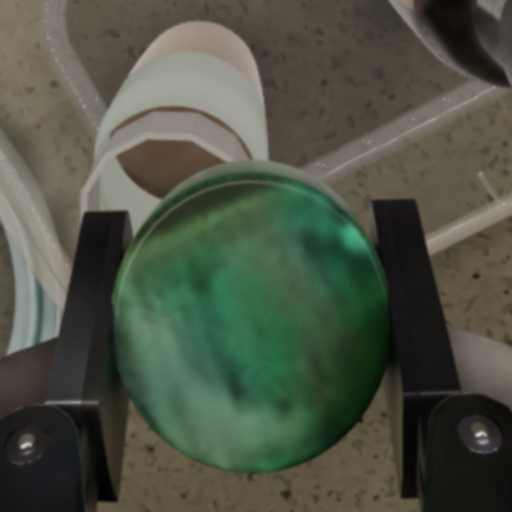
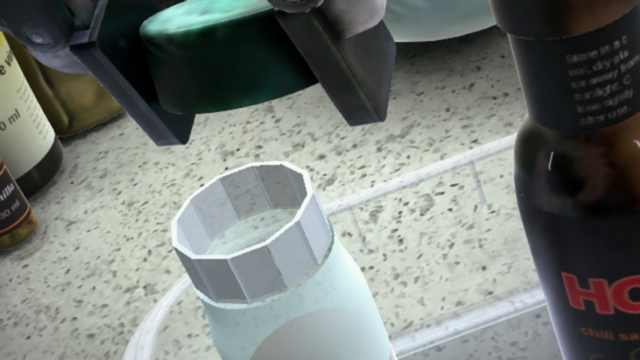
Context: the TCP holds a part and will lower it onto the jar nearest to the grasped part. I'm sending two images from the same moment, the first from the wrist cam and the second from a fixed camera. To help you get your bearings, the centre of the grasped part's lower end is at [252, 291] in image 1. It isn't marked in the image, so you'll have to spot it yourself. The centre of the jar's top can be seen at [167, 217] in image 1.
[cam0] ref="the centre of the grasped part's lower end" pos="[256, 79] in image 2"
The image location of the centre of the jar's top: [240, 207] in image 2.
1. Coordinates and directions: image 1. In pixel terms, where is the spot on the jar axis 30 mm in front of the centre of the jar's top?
[149, 292]
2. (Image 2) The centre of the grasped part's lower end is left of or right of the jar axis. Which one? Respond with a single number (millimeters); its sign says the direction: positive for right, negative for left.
15.1
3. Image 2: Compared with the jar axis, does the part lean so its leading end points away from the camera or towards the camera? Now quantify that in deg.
towards, 12.5°
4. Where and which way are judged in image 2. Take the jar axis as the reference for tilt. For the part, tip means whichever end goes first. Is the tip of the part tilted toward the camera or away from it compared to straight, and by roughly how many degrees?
Toward the camera, 12.5°
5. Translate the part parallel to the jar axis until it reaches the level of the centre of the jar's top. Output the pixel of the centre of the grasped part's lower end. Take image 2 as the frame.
[308, 198]
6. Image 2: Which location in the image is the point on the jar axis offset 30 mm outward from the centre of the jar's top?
[190, 104]
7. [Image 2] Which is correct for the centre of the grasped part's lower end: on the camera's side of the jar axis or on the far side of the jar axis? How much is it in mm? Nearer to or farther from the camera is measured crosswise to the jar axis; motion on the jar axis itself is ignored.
camera's side, 8.4 mm
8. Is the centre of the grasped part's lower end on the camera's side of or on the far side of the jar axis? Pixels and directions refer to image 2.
camera's side
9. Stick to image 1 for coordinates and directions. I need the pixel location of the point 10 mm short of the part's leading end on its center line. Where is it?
[251, 307]
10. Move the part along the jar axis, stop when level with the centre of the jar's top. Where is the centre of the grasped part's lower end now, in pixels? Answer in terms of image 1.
[253, 209]
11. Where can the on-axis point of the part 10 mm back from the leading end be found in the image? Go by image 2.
[244, 34]
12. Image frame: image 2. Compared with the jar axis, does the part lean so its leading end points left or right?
left
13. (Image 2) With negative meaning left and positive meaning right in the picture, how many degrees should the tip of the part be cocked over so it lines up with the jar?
8.2°
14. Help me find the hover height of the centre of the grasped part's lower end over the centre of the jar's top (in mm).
33.1 mm
